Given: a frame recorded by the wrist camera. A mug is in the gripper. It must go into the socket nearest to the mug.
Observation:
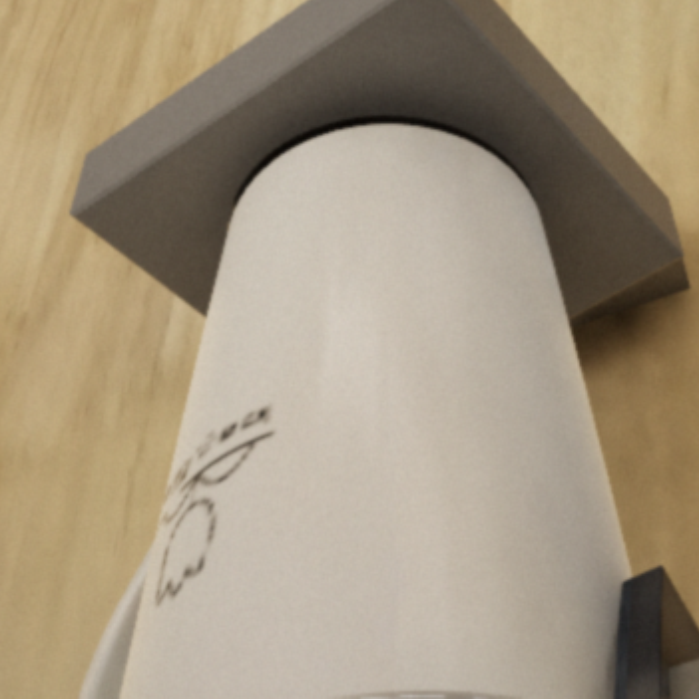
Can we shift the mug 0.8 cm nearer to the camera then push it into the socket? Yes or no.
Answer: No. That move goes the wrong way. Move the mug 0.8 cm further from the camera. Then push it straight in.

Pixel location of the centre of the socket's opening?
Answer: (385, 239)

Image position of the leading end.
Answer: (387, 238)

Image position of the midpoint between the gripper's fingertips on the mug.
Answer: (628, 641)

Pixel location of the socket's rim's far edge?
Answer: (386, 346)

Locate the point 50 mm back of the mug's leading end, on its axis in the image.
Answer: (389, 419)

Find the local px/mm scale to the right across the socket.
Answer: 4.4

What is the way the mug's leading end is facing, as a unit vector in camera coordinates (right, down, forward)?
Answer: [-0.08, -0.61, 0.79]

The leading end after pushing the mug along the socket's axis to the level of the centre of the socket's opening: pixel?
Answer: (387, 213)
